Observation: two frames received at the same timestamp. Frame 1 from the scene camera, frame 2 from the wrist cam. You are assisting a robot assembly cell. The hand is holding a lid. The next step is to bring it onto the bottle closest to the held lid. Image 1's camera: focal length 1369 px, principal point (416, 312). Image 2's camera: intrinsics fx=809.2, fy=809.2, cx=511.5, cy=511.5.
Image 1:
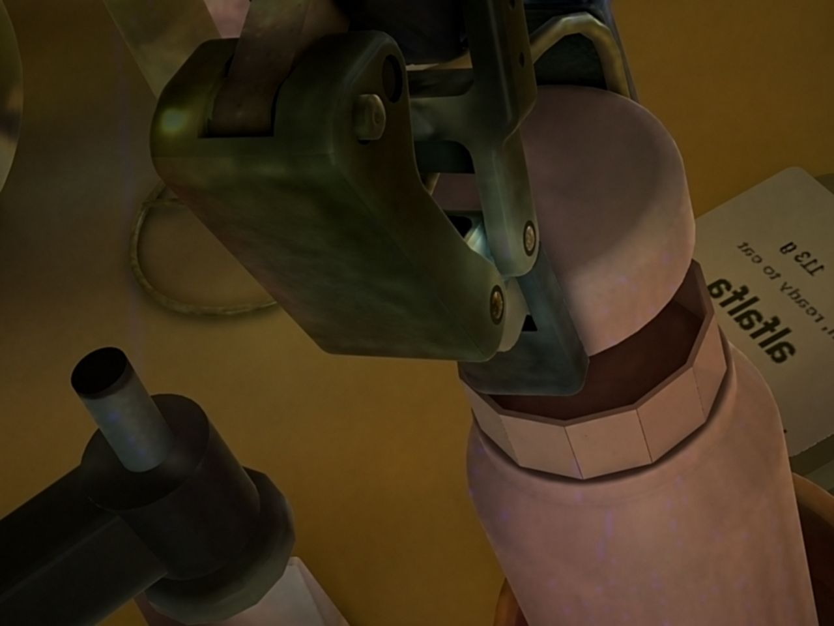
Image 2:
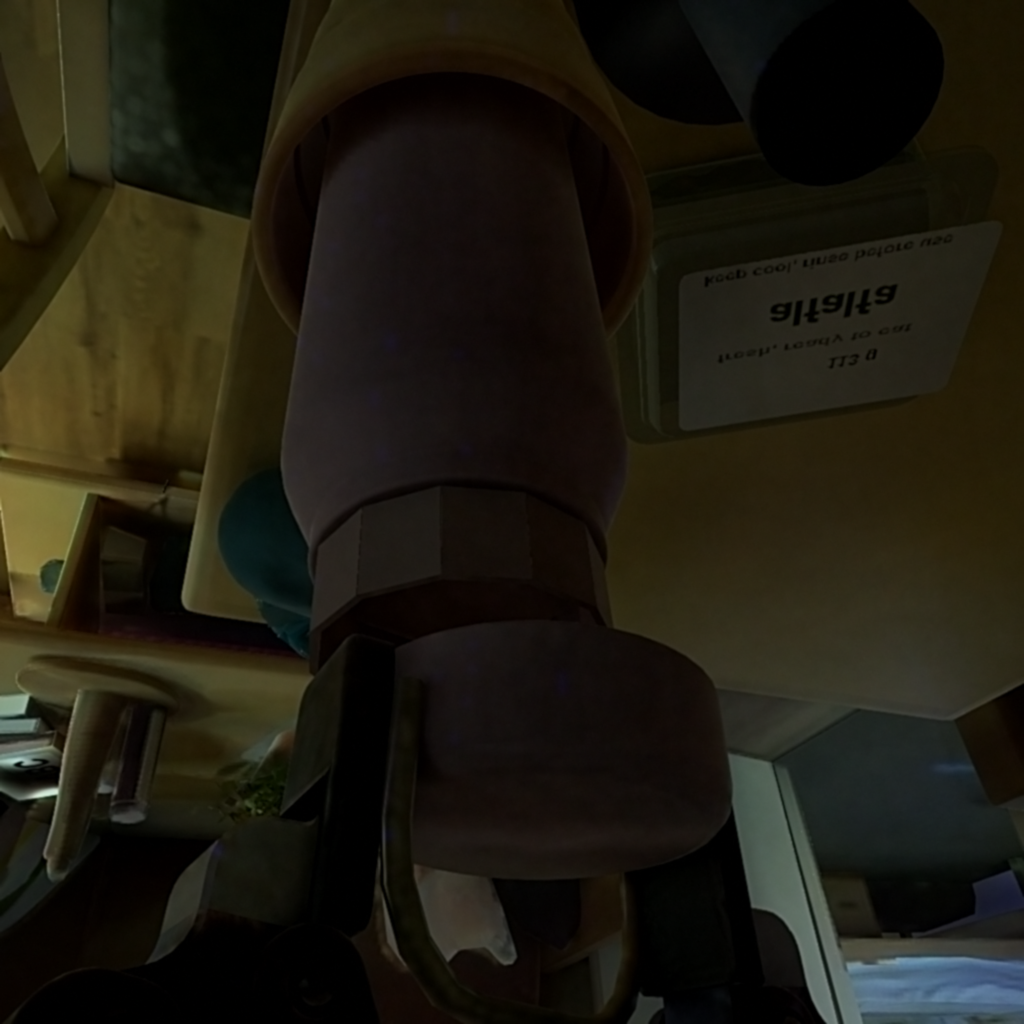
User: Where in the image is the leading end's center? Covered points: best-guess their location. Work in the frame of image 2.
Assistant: (533, 710)
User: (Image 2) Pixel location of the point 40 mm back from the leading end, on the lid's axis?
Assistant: (535, 989)
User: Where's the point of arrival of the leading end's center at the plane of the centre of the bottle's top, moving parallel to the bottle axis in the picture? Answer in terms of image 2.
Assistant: (529, 653)
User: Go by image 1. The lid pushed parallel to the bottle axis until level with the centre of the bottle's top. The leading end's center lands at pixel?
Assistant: (557, 285)
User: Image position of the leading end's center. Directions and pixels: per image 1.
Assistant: (546, 249)
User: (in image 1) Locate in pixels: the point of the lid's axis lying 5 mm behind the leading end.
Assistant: (540, 233)
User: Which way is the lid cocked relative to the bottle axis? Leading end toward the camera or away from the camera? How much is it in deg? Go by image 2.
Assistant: 0°
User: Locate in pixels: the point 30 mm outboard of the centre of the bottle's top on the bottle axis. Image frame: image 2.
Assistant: (466, 838)
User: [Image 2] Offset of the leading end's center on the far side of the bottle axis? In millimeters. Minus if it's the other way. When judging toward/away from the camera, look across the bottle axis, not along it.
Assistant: -1
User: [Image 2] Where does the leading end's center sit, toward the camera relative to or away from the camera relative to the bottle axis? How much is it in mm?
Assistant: toward, 1 mm
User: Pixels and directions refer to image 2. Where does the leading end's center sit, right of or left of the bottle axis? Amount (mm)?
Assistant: right, 12 mm
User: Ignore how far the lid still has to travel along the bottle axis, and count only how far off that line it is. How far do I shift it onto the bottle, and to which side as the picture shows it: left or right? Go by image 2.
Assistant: 12 mm to the left
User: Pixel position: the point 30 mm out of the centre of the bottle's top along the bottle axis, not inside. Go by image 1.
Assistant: (545, 213)
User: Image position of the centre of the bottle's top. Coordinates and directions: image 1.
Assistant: (579, 320)
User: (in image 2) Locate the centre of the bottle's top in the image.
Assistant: (462, 659)
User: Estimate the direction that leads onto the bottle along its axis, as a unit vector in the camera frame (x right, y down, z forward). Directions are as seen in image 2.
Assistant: [-0.06, -0.79, 0.62]
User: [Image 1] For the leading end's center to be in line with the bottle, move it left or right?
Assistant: right
